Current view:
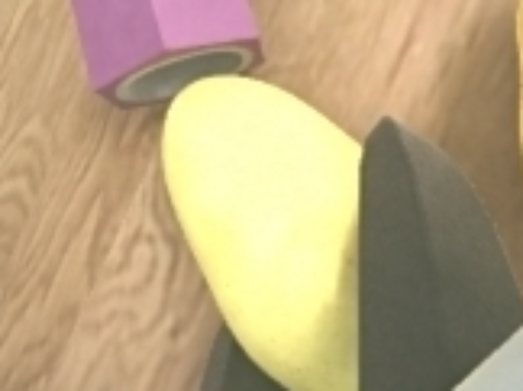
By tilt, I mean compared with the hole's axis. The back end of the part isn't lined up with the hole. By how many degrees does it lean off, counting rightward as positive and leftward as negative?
+22°
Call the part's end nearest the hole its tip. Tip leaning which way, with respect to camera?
Away from the camera.
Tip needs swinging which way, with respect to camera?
Toward the camera.
